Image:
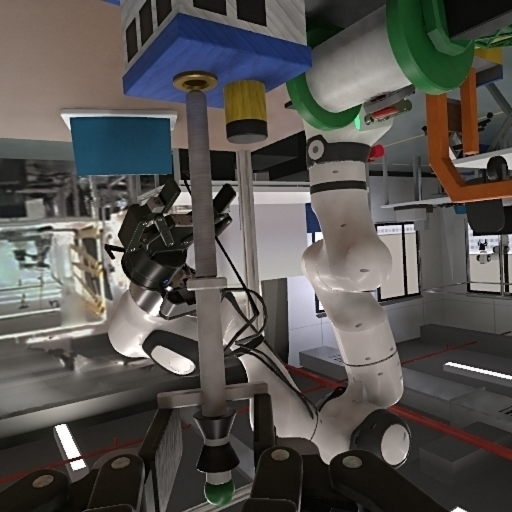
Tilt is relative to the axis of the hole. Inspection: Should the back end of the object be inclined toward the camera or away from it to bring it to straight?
The back end should be inclined 7° away from the camera.
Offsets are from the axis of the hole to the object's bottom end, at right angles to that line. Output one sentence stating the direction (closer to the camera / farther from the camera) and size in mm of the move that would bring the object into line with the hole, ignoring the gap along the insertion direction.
Move it 2.4 mm closer to the camera.
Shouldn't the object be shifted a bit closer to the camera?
Yes
